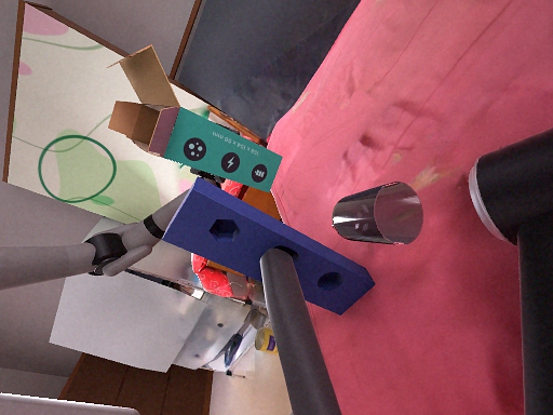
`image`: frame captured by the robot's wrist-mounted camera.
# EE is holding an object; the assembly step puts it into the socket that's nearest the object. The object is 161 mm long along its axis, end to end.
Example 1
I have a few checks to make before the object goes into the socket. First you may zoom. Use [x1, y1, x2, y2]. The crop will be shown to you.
[160, 200, 360, 400]
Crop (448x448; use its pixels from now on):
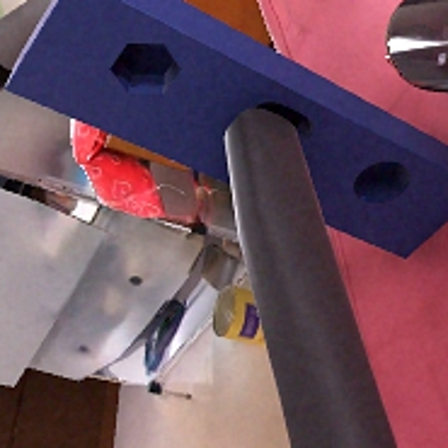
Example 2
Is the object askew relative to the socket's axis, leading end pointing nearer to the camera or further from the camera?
further
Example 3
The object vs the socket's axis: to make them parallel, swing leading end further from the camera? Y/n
no
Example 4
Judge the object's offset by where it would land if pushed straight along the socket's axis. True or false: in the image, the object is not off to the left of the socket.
False
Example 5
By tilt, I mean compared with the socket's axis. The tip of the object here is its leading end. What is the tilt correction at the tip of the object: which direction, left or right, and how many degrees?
Right, 2°
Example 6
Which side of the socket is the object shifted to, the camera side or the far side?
The camera side, 3.3 mm.
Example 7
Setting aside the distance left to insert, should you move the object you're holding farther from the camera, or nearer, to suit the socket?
Farther
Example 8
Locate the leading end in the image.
(260, 134)
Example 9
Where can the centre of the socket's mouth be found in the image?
(275, 131)
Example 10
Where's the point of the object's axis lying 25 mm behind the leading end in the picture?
(271, 182)
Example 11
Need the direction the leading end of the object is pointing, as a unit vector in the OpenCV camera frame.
[-0.14, -0.44, 0.89]
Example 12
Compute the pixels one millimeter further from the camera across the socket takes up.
2.1
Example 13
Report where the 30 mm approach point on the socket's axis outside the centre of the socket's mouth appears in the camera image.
(287, 193)
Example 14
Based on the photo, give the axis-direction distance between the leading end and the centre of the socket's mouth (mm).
3.6
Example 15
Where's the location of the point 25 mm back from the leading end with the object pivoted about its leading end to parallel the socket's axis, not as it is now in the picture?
(269, 186)
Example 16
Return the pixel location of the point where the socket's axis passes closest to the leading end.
(276, 138)
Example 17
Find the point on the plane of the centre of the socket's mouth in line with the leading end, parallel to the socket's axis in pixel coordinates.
(259, 127)
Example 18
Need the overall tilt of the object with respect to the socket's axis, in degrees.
4
